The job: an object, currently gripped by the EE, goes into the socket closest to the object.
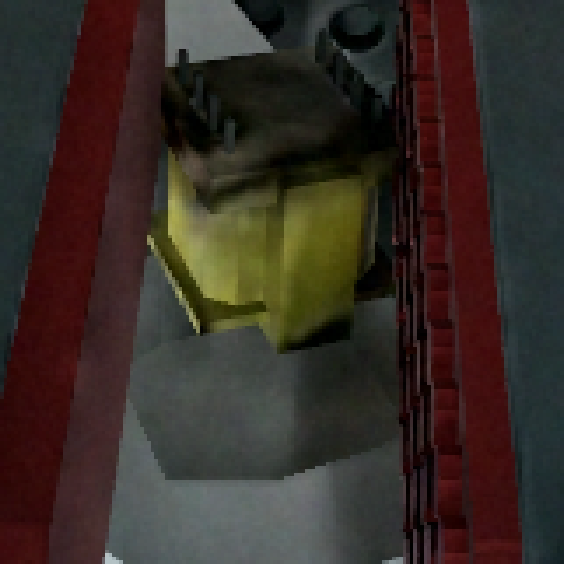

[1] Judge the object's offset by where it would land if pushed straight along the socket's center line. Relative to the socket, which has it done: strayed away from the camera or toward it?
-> away
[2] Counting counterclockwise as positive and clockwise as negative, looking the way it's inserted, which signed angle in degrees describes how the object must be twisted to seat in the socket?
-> 1.7°
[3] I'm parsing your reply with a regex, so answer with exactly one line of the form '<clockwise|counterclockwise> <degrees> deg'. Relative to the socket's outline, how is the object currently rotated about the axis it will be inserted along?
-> clockwise 1.7 deg
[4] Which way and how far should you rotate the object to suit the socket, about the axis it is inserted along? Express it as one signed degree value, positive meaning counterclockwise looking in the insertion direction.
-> +1.7°
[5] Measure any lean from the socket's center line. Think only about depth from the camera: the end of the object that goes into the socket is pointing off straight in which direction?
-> Toward the camera
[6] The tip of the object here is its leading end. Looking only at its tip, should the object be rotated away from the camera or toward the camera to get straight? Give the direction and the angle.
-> Away from the camera, 8.0°
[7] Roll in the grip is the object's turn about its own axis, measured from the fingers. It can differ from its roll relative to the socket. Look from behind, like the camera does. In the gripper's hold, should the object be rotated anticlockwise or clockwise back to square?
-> It should be rotated clockwise by 22.5 degrees.
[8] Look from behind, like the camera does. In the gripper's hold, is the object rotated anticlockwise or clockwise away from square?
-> It's rotated anticlockwise by 22.5 degrees.
